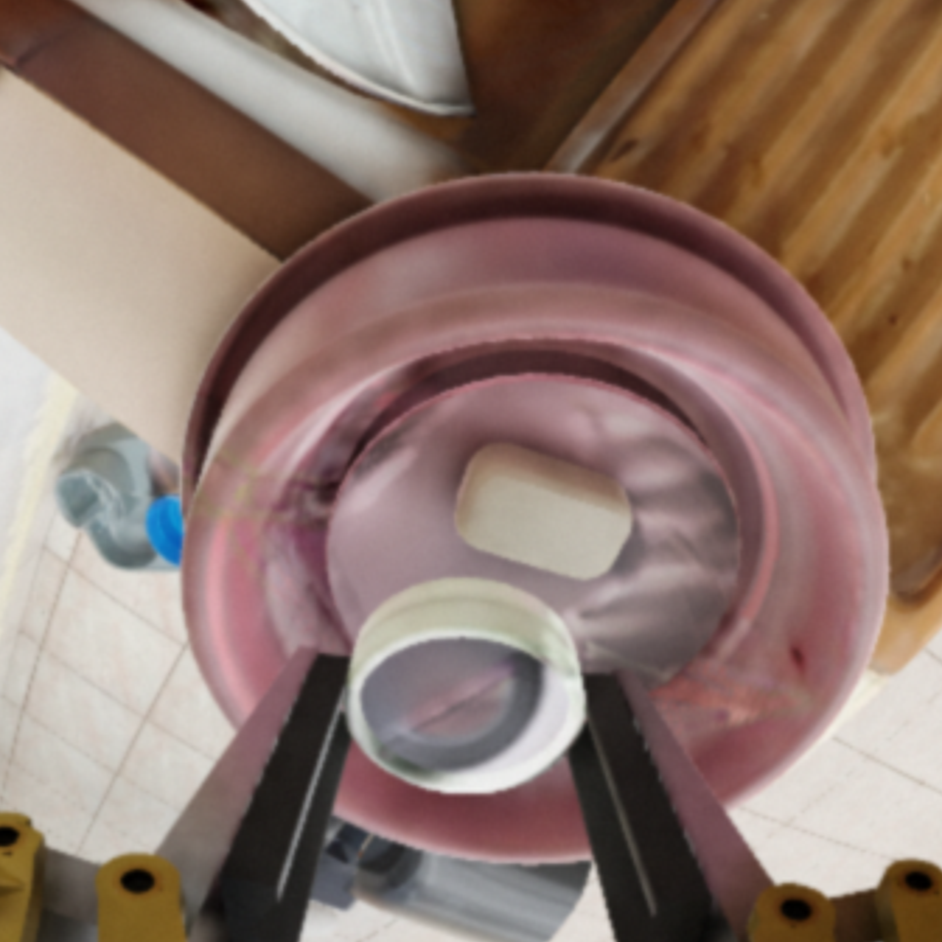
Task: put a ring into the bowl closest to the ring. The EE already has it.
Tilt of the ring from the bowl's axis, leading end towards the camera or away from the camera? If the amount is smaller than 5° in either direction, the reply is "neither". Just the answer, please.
neither

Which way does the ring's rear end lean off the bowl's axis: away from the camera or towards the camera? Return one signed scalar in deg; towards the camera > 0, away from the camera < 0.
1.2

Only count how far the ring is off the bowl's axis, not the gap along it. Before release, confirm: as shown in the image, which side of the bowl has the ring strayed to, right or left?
Left

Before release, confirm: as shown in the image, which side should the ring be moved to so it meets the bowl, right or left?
Right

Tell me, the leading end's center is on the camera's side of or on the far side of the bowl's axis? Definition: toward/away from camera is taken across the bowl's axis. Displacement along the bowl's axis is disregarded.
Camera's side

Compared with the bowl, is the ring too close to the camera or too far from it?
Too close

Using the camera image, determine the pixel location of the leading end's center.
(465, 668)

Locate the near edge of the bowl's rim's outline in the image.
(551, 337)

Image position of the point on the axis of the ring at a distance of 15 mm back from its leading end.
(464, 715)

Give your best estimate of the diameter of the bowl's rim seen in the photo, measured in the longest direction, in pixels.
643 px

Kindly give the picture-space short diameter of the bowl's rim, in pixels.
514 px

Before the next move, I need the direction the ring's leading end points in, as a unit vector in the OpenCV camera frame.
[-0.05, -0.30, 0.95]

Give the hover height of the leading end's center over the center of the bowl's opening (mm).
2 mm

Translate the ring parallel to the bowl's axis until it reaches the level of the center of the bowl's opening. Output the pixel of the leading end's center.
(466, 663)
